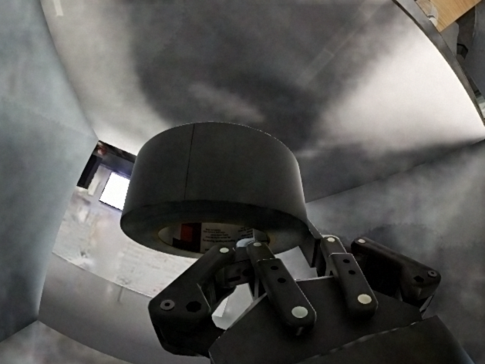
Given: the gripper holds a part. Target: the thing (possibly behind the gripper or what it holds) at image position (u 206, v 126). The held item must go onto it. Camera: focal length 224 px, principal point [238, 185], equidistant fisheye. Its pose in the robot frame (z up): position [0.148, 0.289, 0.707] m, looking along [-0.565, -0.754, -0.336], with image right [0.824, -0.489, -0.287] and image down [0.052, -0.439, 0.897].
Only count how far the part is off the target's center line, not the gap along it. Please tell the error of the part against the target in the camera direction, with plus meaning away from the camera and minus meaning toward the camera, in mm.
+10.1 mm
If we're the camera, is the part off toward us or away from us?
away from us
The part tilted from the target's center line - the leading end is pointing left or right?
Left
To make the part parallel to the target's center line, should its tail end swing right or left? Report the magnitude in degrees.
13 degrees left
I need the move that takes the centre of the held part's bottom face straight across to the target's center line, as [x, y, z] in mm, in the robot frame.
[-8.5, 23.7, 0.0]
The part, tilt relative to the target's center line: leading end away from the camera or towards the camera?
Away
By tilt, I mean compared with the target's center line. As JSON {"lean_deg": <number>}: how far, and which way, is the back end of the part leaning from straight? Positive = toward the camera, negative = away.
{"lean_deg": 15}
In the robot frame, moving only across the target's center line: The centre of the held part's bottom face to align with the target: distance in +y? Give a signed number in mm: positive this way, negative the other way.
23.7
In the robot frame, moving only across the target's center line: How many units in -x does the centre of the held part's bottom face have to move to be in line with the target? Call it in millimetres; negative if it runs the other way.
8.5
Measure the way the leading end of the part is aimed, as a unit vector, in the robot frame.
[-0.33, 0.00, -0.94]
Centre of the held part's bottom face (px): [216, 181]
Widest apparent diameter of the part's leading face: 164 px
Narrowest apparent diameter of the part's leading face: 92 px
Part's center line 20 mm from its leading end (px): [215, 204]
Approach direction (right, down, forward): [0.29, -0.90, 0.34]
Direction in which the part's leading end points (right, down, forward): [0.00, -0.86, 0.51]
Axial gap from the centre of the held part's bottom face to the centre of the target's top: 36.7 mm
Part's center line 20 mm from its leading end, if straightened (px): [207, 205]
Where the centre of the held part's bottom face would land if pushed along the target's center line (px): [230, 142]
